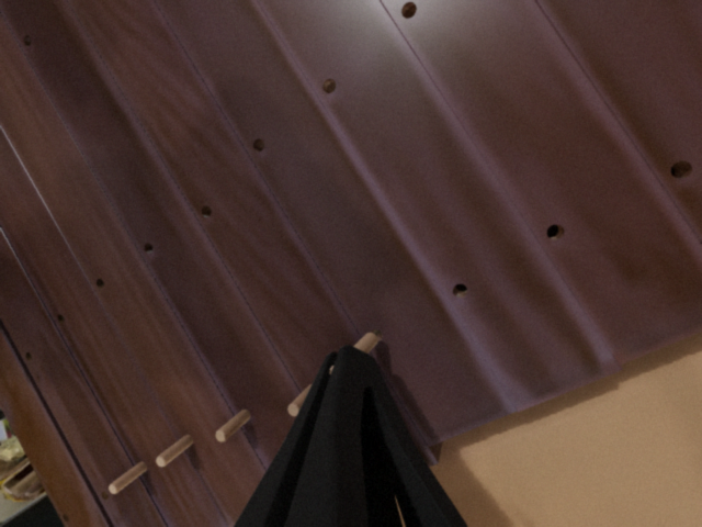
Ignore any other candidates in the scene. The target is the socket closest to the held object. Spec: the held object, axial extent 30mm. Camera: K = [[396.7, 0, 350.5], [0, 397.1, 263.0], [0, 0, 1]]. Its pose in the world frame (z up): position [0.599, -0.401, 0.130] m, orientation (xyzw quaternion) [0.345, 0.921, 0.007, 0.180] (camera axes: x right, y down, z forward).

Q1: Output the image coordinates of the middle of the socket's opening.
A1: [376, 335]

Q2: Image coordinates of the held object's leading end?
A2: [372, 338]

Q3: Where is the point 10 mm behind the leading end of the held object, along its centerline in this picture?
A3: [361, 349]

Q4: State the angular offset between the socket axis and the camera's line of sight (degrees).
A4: 24

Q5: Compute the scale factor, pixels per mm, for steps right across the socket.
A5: 2.3

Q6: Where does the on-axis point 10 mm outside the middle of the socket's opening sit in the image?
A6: [369, 343]

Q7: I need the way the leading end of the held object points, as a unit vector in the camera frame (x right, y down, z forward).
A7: [0.44, -0.23, 0.87]

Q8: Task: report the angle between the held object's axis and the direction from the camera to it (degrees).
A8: 34

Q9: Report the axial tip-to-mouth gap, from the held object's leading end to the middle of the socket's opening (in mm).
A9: 8.2

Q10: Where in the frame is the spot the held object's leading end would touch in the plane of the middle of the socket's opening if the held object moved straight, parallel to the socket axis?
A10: [377, 332]

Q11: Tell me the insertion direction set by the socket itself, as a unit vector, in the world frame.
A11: [0.00, 0.00, -1.00]

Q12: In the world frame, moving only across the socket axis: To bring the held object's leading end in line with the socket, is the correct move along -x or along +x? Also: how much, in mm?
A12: 1.4 mm +x

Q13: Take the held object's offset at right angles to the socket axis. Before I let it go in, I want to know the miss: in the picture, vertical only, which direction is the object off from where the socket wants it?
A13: Up

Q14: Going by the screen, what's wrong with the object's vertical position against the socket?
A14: It's high

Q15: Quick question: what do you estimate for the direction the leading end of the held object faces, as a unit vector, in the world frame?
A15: [-0.17, 0.01, -0.99]

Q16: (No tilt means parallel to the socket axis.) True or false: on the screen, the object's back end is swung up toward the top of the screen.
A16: False

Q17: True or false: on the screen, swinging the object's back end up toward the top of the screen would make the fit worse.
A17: False

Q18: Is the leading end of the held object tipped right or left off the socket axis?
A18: right

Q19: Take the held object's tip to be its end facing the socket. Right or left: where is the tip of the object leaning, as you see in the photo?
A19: right

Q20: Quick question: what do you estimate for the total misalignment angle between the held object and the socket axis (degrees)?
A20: 10
